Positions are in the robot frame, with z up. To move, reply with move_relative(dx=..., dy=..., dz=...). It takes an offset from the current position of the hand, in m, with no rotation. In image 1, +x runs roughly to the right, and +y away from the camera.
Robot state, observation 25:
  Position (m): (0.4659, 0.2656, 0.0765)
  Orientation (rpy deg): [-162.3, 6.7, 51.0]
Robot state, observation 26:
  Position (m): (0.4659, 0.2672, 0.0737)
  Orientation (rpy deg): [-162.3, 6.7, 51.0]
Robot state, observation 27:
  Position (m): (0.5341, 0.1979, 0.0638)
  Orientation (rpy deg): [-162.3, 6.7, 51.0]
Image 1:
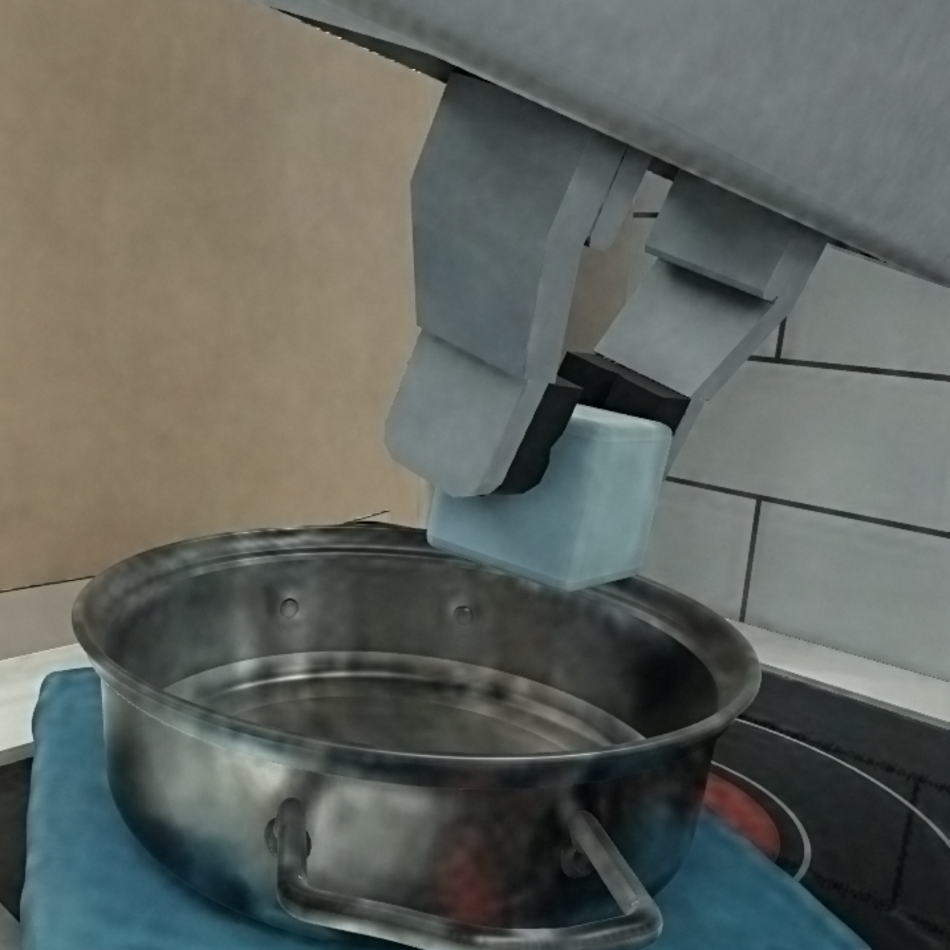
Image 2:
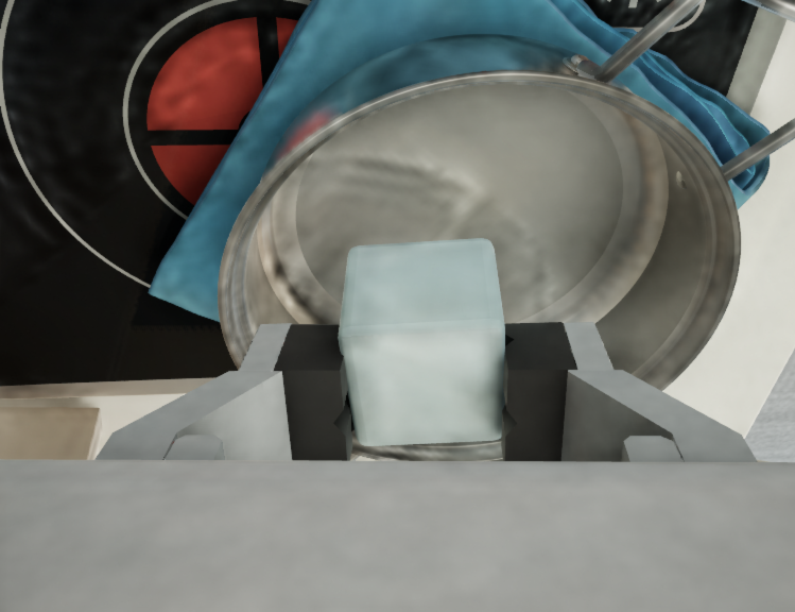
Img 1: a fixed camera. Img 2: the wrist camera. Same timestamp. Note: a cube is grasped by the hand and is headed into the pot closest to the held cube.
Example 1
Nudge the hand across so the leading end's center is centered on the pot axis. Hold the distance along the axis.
move_relative(dx=-0.0183, dy=-0.0002, dz=0.0000)
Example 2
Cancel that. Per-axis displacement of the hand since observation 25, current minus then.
(0.0682, -0.0677, -0.0127)
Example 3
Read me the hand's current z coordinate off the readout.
0.0638
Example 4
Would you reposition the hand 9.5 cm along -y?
move_relative(dx=0.0000, dy=-0.0950, dz=0.0000)
